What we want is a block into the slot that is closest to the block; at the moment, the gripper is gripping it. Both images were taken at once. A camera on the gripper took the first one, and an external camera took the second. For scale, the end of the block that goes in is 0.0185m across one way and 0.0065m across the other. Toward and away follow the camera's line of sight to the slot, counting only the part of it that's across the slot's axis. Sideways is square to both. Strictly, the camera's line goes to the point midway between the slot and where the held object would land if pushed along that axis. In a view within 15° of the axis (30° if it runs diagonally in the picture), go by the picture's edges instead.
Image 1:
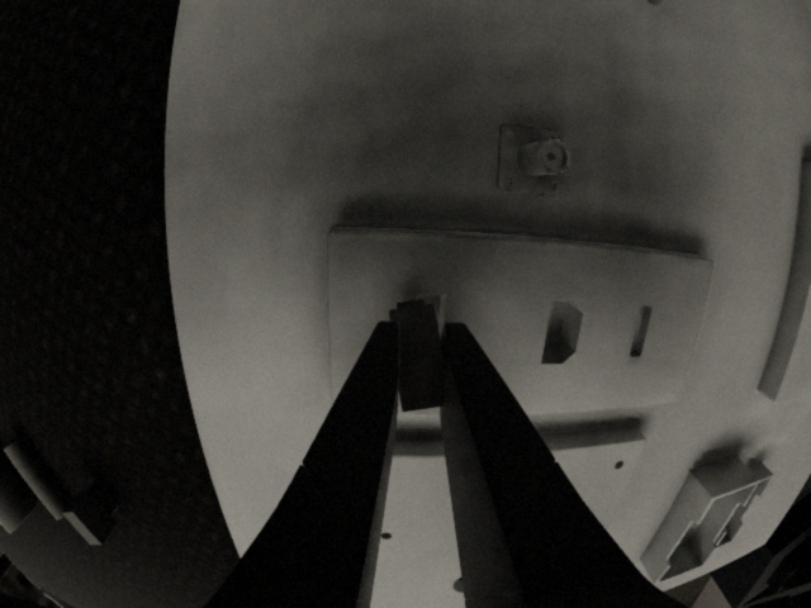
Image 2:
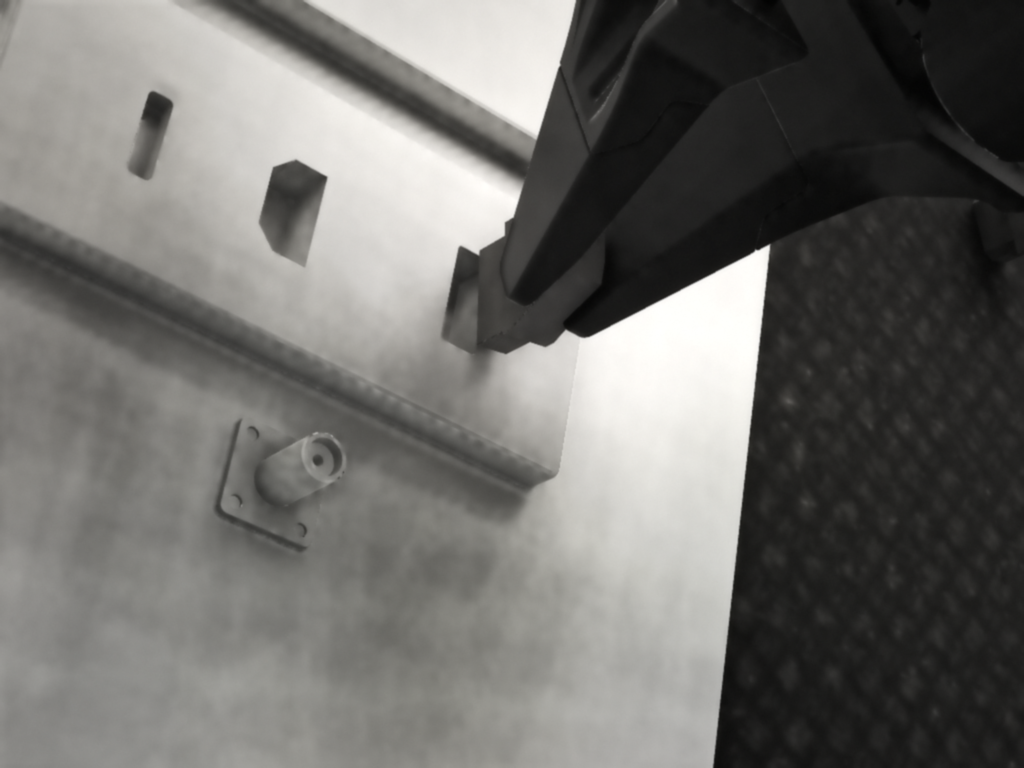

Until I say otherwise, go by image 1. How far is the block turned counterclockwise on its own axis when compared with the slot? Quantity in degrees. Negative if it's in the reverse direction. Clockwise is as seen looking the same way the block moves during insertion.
10
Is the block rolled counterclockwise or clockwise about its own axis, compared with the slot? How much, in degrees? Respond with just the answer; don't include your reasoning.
counterclockwise, 10 degrees
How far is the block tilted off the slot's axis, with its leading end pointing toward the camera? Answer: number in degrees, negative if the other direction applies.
-1
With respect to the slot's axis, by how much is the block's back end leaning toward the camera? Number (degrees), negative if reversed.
1
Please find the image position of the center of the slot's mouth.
(428, 331)
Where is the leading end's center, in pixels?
(415, 336)
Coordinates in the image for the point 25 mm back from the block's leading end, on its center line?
(422, 384)
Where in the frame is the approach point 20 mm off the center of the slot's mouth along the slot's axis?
(437, 367)
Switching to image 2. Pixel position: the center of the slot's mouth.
(467, 299)
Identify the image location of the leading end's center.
(492, 301)
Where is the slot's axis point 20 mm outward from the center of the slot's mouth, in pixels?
(536, 260)
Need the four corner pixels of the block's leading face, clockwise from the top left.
(479, 249), (508, 260), (506, 354), (476, 345)
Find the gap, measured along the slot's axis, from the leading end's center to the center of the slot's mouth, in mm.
2.8 mm
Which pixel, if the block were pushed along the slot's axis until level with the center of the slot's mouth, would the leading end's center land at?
(483, 307)
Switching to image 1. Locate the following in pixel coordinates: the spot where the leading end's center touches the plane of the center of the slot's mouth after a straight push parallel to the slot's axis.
(414, 332)
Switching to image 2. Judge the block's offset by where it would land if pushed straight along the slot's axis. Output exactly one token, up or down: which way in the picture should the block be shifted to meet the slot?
up
